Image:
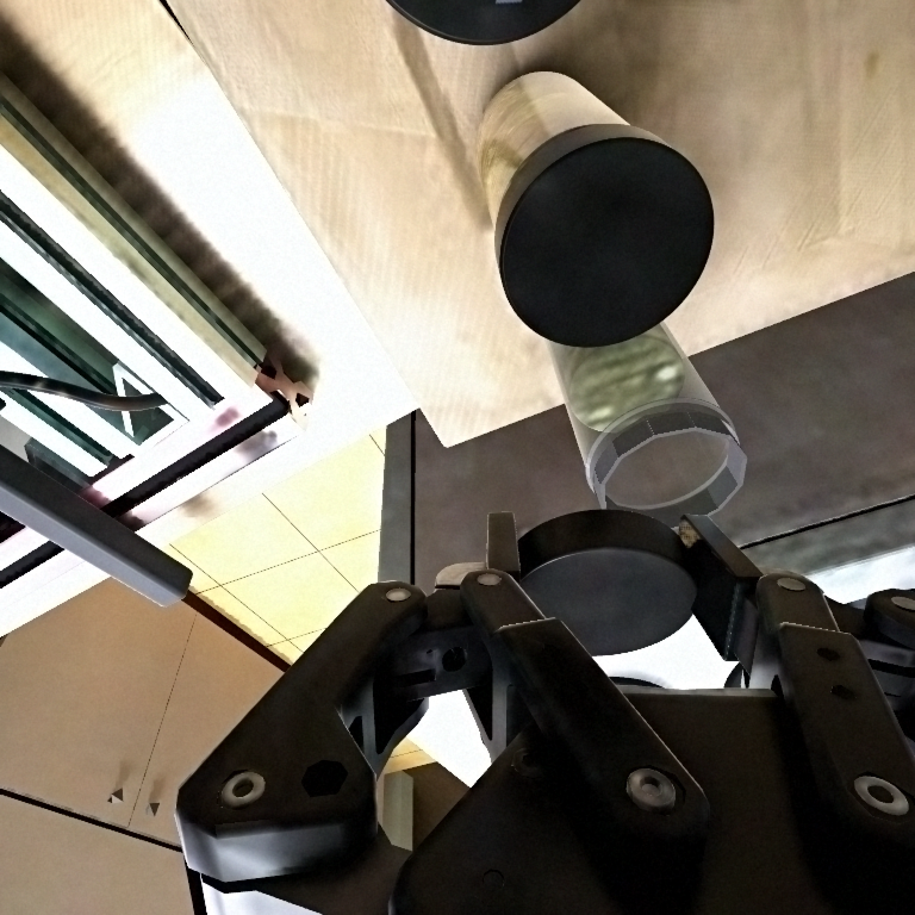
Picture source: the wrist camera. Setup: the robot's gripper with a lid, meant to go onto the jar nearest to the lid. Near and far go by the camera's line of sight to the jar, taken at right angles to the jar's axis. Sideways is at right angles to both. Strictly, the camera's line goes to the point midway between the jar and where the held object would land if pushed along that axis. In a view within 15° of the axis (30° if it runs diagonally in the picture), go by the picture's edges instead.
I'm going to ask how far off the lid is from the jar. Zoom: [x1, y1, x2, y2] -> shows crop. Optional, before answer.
[380, 320, 860, 800]
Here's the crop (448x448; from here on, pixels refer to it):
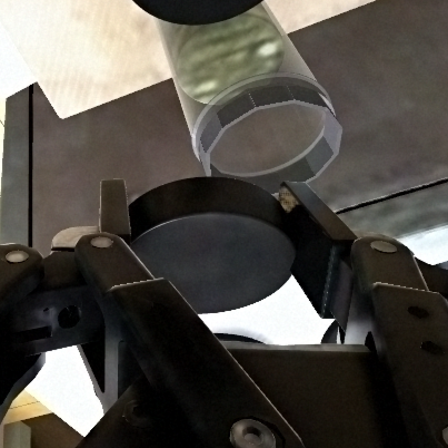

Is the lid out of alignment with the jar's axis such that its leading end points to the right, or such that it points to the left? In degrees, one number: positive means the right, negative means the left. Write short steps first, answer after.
Leading end at x=199, y=233
10 mm back along its center line: x=204, y=261
If it were straight, that would be at x=207, y=261
The difference has a component of 3.2 px to the left
At about 3.51 px/mm, that's 3.2 / 3.51 = 0.9 mm
Its back end leans asin(0.9 / 10) = 5° that way, so its leading end points to the right
=> 5
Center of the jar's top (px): x=272, y=153
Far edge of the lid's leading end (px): x=220, y=277
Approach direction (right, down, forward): [-0.05, -0.66, 0.75]
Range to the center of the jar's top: 18.7 cm
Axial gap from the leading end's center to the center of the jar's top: 23.4 mm
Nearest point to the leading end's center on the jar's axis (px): x=299, y=209
